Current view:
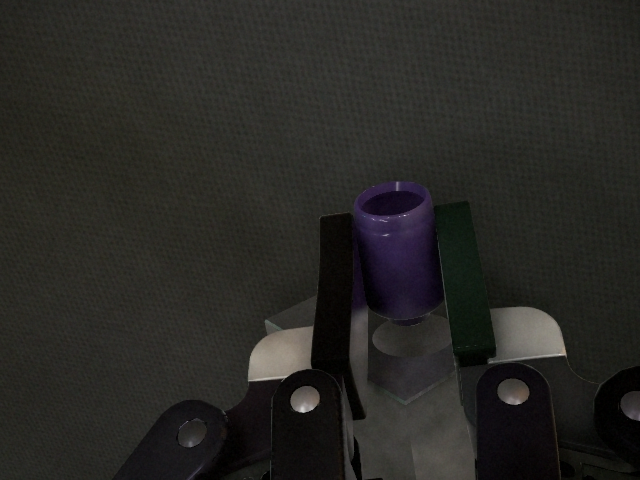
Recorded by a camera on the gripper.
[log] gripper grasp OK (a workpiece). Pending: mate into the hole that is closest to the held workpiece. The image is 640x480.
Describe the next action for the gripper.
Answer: Tilt the workpiece's tail end 9° further from the camera, pivoting on its leading end. Shift the workpiece 0.6 mm to the right and 2.8 mm nearer to the camera. Then guide it straight in.

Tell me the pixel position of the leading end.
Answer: [408, 313]

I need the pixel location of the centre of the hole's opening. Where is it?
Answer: [414, 334]

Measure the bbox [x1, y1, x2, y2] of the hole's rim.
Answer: [372, 313, 456, 357]

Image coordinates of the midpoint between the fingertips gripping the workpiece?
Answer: [399, 241]

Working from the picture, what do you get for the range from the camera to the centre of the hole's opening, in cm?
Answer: 16.2 cm

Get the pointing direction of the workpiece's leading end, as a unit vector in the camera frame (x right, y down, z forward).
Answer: [0.18, 0.84, 0.51]

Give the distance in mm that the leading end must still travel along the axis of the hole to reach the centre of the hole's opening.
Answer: 3.7 mm

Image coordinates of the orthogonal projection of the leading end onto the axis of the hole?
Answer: [412, 319]

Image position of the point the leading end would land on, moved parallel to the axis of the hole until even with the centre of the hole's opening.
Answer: [410, 328]

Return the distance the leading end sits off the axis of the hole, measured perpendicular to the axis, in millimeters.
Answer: 2.9
